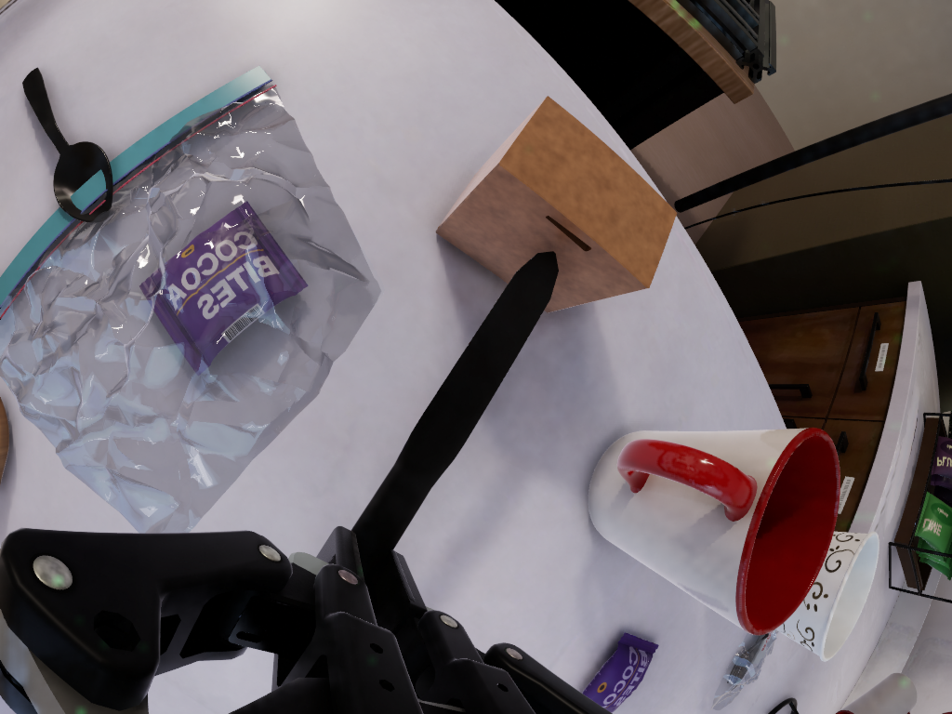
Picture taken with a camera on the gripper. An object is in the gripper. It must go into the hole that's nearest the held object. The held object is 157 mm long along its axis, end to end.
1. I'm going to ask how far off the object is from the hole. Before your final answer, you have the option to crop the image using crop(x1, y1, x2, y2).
crop(410, 210, 660, 460)
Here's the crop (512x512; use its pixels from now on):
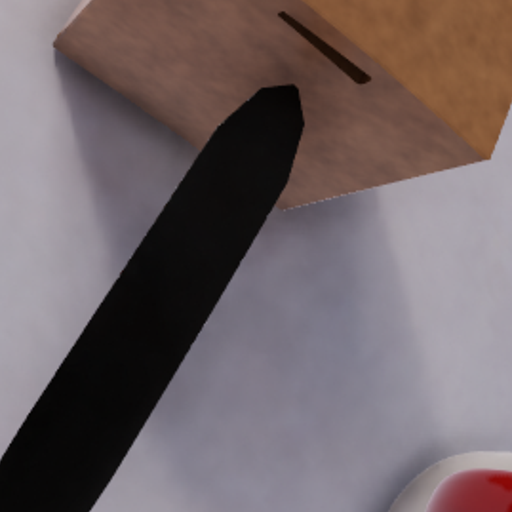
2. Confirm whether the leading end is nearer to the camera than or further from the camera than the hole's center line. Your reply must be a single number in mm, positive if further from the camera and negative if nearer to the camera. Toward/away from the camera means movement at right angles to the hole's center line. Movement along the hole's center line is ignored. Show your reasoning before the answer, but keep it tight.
Leading end at (295, 86), hole at (322, 48)
Gap along the axis ≈ 3.1 mm
Pushed straight in, it lands at (302, 73)
Its miss has a component of 30.7 px further from the camera
Scale that way ≈ 3.01 px/mm
Offset = 30.7 / 3.01 = 10.2 mm
So: 10.2
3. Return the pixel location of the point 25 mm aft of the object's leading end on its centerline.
(225, 197)
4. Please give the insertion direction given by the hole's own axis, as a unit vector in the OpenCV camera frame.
[0.48, -0.85, 0.22]
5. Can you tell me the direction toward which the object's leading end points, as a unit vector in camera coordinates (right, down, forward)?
[0.53, -0.82, 0.20]
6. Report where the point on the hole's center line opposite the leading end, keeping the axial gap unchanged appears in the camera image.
(315, 62)
